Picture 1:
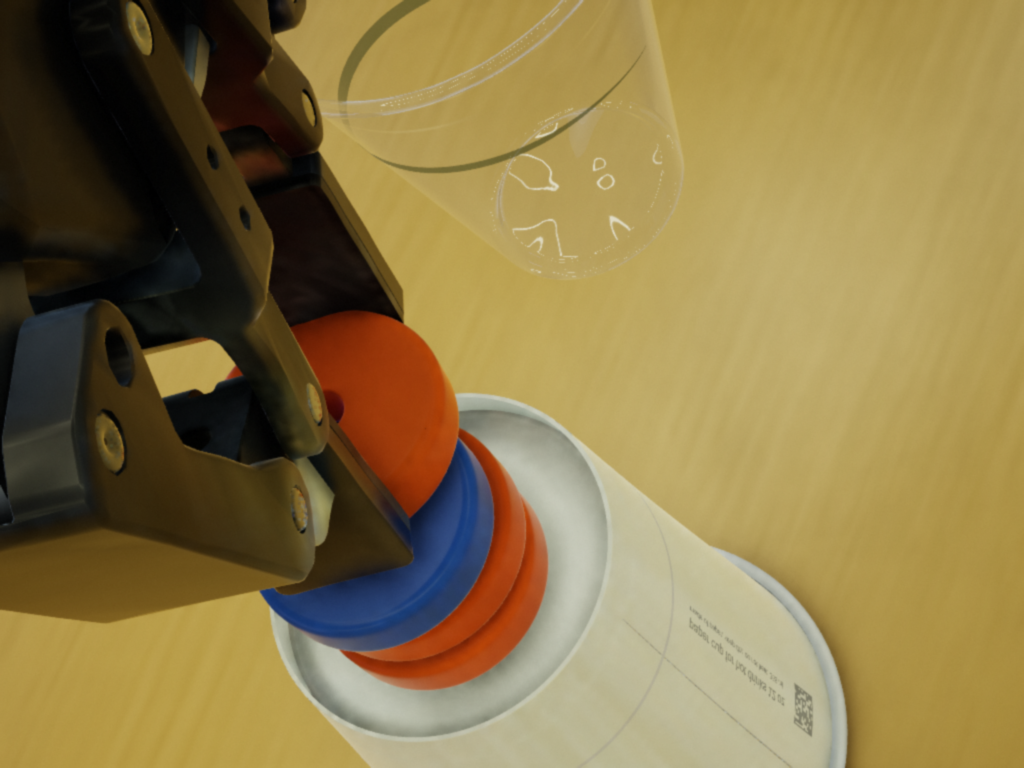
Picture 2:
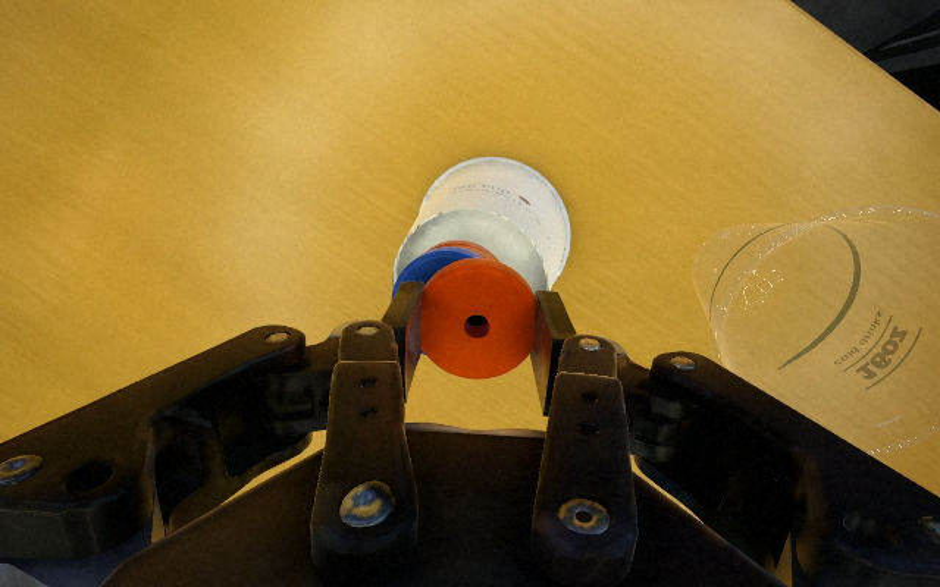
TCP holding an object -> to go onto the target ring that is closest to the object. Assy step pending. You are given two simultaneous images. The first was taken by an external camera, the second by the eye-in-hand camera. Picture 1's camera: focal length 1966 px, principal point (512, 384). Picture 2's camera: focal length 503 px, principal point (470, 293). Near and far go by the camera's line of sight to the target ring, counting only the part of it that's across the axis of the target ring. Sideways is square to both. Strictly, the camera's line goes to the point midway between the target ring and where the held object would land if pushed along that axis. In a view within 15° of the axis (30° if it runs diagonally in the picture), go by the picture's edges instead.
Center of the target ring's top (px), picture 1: (355, 512)
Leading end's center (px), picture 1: (342, 446)
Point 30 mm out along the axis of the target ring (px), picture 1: (263, 429)
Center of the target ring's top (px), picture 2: (446, 309)
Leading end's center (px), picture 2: (477, 313)
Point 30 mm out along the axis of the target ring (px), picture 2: (427, 345)
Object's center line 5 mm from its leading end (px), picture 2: (477, 320)
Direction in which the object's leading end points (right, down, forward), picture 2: [0.03, -0.36, 0.93]
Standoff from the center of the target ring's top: 2.2 mm
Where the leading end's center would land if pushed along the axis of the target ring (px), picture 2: (478, 311)
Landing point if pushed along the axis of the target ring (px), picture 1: (348, 452)
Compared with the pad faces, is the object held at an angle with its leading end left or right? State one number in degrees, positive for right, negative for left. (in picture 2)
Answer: 0
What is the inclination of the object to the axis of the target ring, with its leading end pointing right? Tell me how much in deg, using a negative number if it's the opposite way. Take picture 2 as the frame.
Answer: -7
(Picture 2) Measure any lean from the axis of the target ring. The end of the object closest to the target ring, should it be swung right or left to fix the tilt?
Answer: It should be swung right.
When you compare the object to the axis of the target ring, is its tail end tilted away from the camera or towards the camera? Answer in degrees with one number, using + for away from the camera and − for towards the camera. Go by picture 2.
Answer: 2
